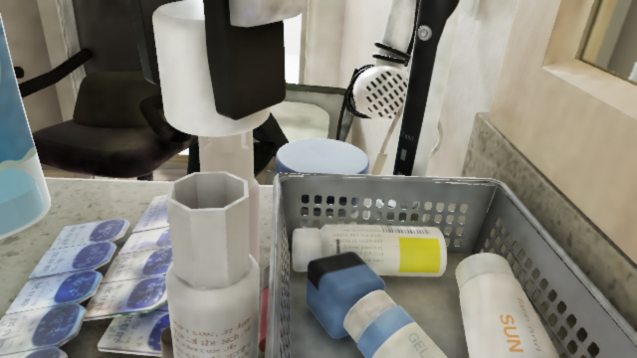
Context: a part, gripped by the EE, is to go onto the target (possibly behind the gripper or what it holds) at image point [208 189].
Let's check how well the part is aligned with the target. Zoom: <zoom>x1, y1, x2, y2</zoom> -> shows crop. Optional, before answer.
<zoom>110, 70, 300, 260</zoom>
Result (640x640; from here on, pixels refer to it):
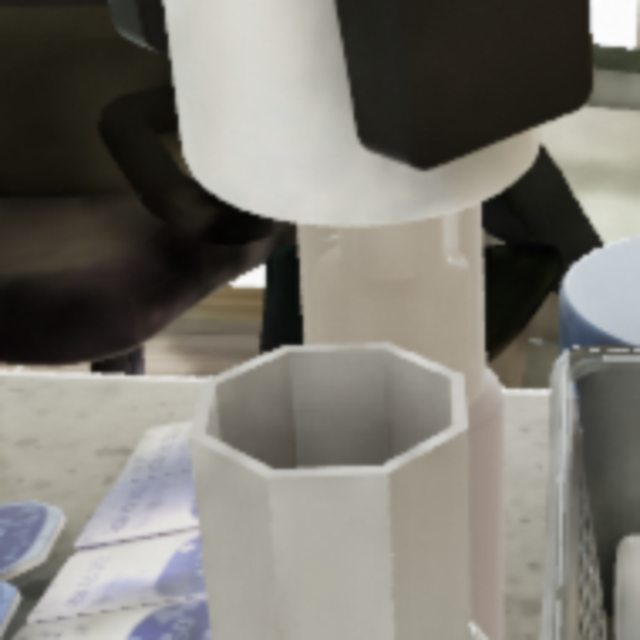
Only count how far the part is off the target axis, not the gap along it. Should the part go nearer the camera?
Yes
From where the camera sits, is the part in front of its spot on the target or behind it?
behind
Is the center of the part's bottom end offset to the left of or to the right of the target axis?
right
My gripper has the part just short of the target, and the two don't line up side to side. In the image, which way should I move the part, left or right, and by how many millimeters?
Left, 4.7 mm
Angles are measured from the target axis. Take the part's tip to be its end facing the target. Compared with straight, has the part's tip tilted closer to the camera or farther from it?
Farther from the camera.
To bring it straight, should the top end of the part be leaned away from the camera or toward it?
Lean it 3.5 degrees away from the camera.
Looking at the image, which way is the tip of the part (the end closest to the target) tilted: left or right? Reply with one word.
right
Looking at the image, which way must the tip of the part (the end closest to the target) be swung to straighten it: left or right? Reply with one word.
left
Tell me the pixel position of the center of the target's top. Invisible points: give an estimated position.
(332, 404)
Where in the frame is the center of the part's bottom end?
(367, 155)
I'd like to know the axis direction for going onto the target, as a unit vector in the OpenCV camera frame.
[-0.06, 0.88, 0.47]
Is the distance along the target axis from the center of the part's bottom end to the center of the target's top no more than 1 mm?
no
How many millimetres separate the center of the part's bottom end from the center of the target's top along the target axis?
24.7 mm
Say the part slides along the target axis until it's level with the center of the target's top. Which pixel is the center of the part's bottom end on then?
(377, 373)
